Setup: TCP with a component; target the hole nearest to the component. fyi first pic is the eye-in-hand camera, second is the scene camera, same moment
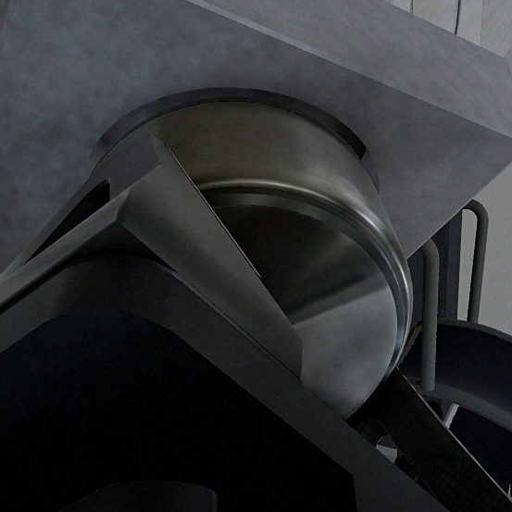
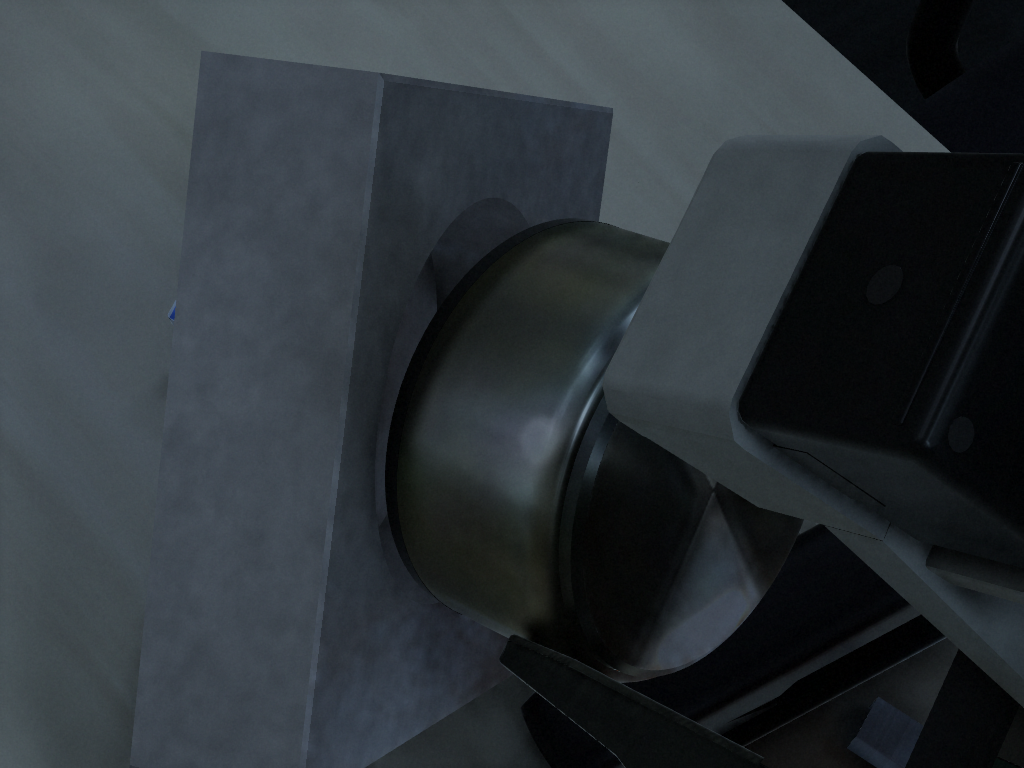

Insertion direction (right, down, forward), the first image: [-0.03, -0.78, 0.62]
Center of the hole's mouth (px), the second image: [468, 402]
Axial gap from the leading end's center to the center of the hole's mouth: 13 mm
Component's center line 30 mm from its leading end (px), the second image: [673, 474]
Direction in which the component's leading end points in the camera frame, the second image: [-0.72, -0.28, 0.64]
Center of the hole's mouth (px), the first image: [234, 199]
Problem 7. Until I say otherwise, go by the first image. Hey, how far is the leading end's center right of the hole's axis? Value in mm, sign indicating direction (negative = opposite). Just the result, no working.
0
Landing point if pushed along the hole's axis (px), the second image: [465, 405]
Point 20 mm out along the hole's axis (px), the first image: [232, 265]
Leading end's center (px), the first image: [232, 239]
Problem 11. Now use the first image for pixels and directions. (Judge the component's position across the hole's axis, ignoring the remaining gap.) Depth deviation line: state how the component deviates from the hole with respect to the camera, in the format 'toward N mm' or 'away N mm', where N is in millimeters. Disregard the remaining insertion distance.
toward 1 mm
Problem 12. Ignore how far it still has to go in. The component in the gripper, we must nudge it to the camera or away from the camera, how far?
Away from the camera, 1 mm.
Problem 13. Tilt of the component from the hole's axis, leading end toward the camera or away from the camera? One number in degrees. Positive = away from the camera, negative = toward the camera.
21
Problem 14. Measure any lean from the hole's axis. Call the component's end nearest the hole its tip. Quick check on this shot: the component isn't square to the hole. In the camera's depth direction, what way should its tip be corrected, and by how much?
Toward the camera, 21°
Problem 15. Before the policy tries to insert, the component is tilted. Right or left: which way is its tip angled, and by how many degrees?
Left, 3 degrees
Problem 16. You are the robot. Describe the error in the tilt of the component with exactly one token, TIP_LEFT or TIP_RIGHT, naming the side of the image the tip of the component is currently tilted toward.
TIP_LEFT
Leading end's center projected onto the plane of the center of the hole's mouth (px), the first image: [234, 196]
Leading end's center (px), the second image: [537, 419]
